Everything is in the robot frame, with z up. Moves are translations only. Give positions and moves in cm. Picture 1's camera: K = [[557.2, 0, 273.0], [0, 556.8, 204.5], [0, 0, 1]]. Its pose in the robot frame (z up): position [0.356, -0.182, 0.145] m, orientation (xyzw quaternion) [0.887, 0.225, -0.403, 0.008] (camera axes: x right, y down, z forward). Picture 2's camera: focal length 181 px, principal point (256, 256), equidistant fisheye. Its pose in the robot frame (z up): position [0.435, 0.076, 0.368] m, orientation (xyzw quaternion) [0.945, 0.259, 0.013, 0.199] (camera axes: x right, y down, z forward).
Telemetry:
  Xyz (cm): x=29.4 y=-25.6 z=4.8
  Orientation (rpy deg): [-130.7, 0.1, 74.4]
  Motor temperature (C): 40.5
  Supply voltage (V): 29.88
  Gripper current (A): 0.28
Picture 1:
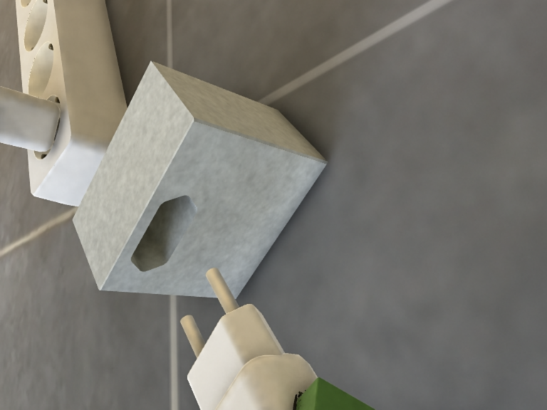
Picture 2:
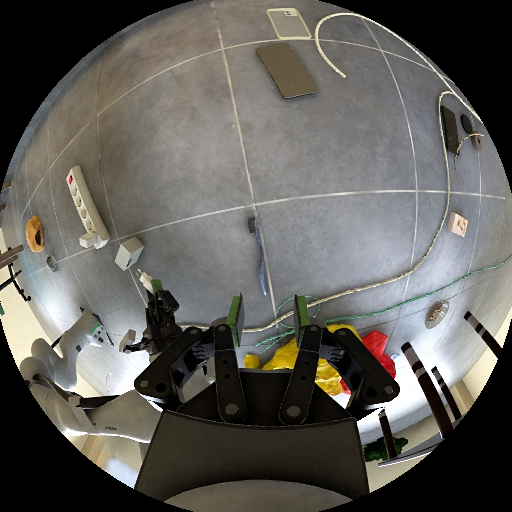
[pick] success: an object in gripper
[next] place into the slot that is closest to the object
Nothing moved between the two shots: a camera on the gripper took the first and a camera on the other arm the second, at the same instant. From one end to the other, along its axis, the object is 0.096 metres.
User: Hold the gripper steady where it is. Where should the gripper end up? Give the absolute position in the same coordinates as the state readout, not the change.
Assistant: x=29.4 y=-25.6 z=4.8
